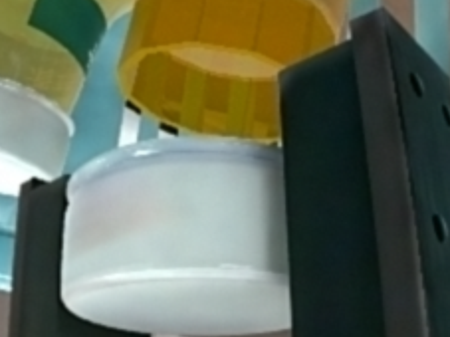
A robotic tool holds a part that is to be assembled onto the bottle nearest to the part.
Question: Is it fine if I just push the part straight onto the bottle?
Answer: No. Swing the part's tail end 10° to the left and 6° further from the camera, pivoting on its leading end. Then push it straight on.
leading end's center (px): [202, 198]
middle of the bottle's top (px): [220, 99]
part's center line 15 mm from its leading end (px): [201, 298]
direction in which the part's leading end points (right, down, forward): [-0.01, -0.92, 0.40]
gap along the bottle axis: 1.6 cm
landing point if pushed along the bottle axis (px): [221, 98]
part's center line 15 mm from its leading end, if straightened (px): [182, 298]
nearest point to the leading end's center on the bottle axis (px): [200, 198]
